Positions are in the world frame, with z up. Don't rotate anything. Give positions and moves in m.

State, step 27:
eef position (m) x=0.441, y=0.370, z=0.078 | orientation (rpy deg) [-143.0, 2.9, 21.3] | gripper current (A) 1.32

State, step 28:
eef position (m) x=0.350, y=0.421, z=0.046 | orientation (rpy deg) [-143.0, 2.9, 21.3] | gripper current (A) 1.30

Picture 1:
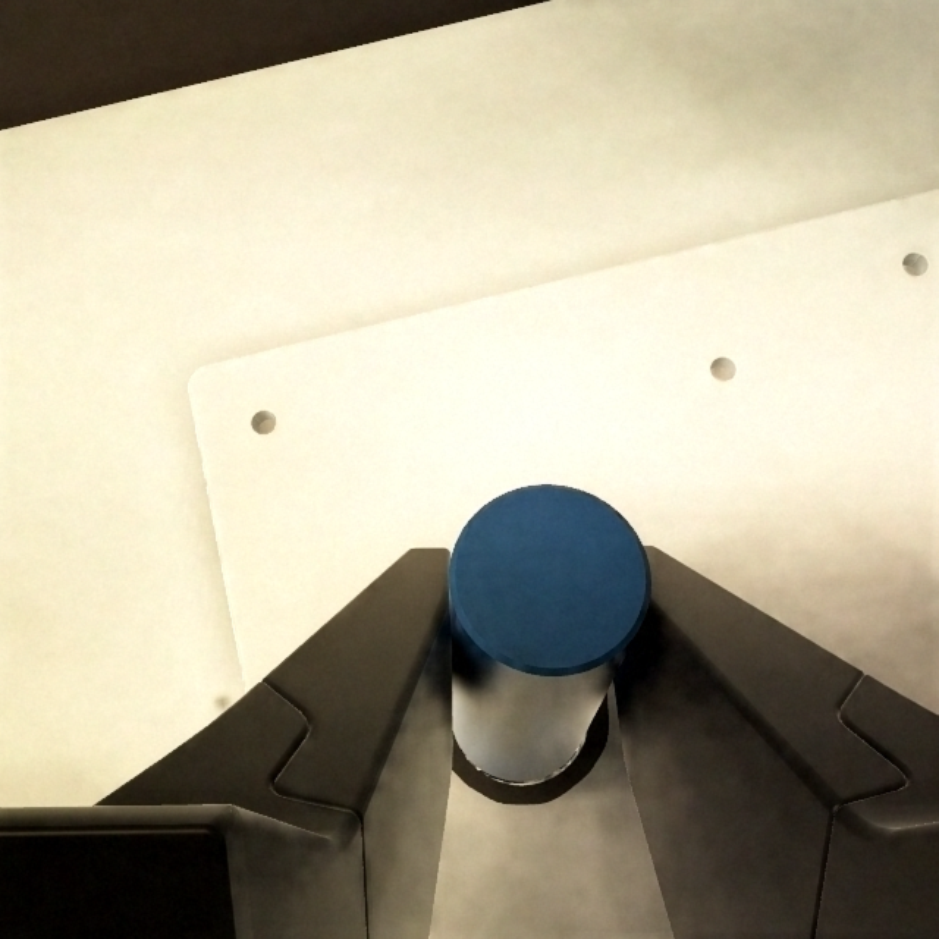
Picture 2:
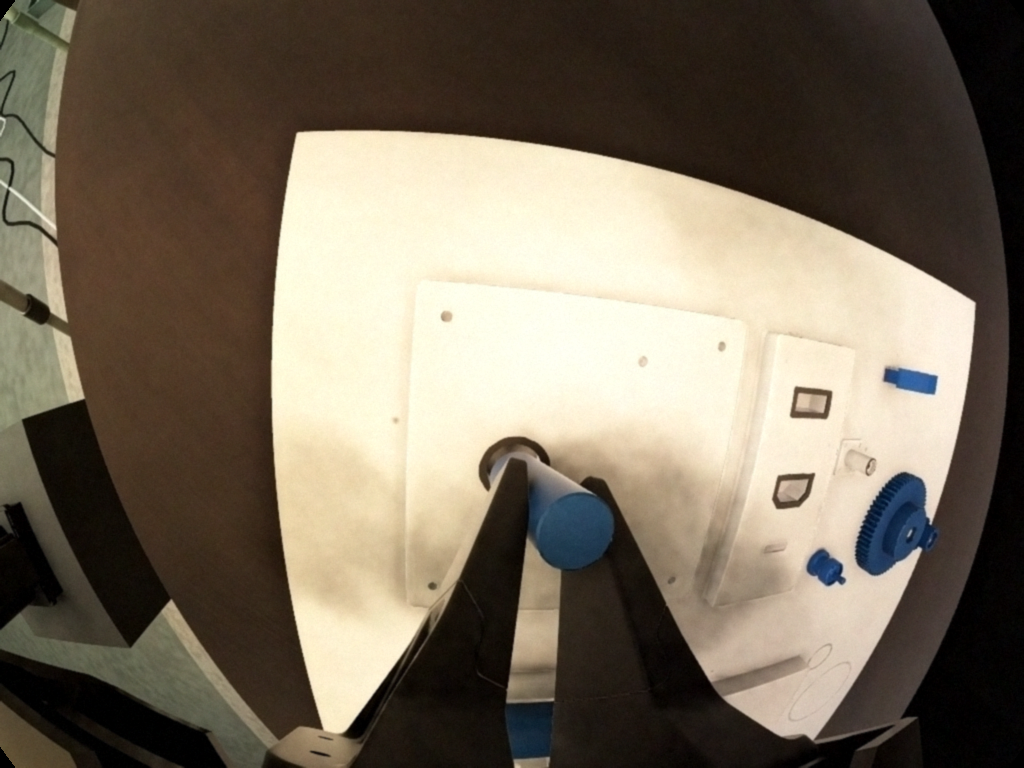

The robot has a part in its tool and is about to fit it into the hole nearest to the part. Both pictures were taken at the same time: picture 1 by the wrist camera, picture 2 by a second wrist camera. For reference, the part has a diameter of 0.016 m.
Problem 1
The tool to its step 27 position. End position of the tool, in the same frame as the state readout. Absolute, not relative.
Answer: x=0.441, y=0.370, z=0.078
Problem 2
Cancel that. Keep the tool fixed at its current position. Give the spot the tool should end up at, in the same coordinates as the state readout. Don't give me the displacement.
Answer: x=0.350, y=0.421, z=0.046
